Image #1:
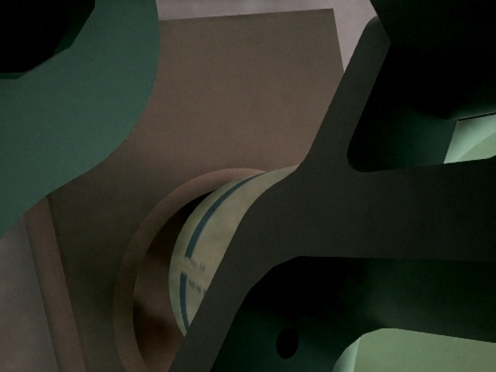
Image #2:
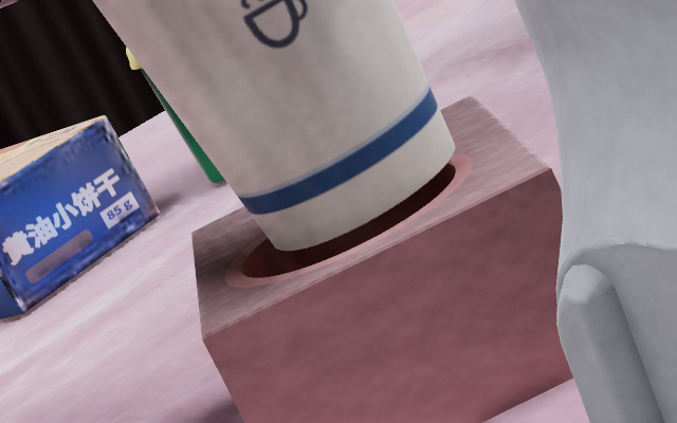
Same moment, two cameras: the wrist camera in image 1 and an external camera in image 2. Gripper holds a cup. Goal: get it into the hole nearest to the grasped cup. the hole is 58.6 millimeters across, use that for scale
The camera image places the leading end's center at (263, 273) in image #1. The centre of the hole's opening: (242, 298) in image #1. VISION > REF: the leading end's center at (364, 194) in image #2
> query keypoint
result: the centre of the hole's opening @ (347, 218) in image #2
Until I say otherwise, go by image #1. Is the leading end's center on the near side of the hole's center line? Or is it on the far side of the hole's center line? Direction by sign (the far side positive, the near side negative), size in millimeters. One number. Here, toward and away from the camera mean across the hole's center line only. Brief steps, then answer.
Image #1: leading end at (263, 273), hole at (242, 298)
Image #2: leading end at (364, 194), hole at (347, 218)
Let g be the gap along the axis, d the offset away from image #1's camera, and s the offset downward in image #1
s ≈ -7.7 mm
In image #1 it looks 3.2 mm out along the axis: 0.51 g + 0.86 d + 0.04 s = 3.2
In image #2 it looks 3.6 mm out along the axis: 0.97 g - 0.12 d - 0.19 s = 3.6
Solving: g = 2.5 mm, d = 2.6 mm
=> 2.6
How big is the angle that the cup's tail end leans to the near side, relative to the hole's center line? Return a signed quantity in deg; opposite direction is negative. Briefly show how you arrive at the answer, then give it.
If it were straight, the cup would be seen about 32° from end-on
It's seen about 29° from end-on
Its tail end leans 32 - 29 = 3° to the near side, so its leading end points to the far side
=> 3
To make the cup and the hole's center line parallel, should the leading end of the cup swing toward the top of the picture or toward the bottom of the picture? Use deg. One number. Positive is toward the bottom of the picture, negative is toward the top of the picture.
3
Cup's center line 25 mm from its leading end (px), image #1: (316, 292)
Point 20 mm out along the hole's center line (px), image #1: (284, 313)
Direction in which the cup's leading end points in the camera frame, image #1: [-0.44, -0.02, 0.90]
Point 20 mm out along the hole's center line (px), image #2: (312, 147)
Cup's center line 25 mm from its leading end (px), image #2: (315, 109)
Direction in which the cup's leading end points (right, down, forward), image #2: [0.48, 0.84, 0.24]
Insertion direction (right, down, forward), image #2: [0.43, 0.88, 0.22]
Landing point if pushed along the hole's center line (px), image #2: (368, 203)
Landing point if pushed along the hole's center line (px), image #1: (259, 272)
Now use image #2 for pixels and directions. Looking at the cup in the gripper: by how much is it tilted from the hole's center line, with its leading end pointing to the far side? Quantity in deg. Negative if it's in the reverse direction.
1
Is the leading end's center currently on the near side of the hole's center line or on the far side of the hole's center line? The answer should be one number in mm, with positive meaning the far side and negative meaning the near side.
5.3
